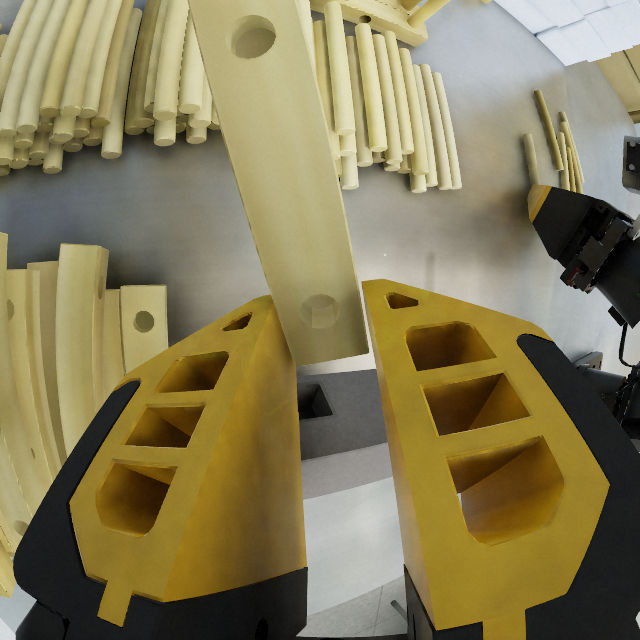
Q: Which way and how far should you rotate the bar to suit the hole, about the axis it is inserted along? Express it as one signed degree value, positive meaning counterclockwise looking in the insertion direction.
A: +18°

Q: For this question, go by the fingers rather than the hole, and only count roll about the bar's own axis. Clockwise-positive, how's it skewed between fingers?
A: -4°

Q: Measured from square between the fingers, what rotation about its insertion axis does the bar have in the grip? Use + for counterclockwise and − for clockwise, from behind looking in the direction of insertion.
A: 4°

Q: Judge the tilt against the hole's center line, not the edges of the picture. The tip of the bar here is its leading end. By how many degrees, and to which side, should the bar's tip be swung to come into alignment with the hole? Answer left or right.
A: 25 degrees, left

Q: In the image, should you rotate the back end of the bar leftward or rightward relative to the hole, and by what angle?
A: Rightward, 25°

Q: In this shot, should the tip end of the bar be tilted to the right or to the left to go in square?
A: It should be tilted to the left.

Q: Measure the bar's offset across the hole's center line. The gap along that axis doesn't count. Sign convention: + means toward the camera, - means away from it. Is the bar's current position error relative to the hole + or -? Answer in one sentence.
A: The error is +.

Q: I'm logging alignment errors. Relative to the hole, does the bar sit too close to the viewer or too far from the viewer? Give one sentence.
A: It sits too close to the viewer.

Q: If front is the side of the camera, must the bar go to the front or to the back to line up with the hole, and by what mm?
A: To the back, 12.7 mm.
